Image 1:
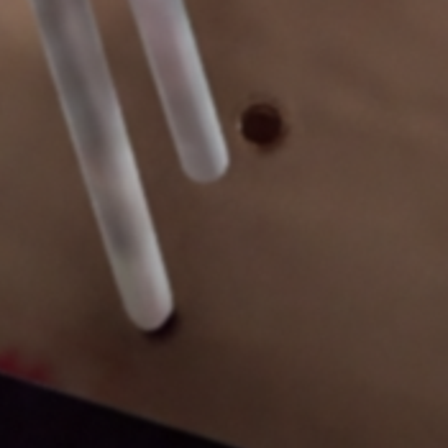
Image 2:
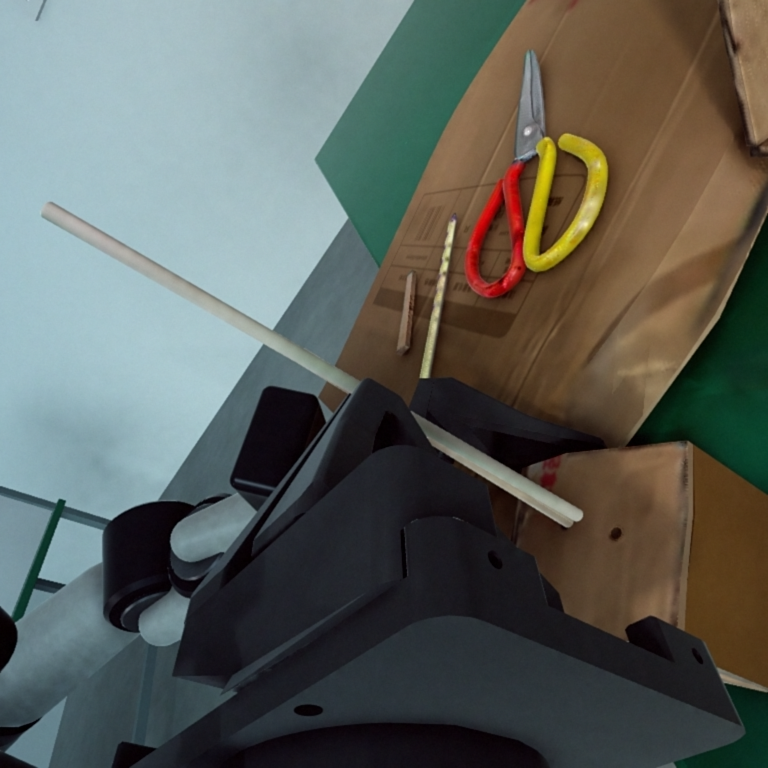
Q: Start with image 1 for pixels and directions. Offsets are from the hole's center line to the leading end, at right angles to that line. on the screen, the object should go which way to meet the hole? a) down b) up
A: b

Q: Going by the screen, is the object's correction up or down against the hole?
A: The correction is up on the screen.

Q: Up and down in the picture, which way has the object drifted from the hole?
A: Down

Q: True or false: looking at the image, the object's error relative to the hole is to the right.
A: False

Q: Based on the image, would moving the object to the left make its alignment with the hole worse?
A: Yes

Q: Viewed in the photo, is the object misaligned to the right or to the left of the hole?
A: Left

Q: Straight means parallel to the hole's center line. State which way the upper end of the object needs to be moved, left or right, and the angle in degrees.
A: Right, 4 degrees

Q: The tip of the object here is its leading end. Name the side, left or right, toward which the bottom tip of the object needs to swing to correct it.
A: left

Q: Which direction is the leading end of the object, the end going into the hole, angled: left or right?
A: right
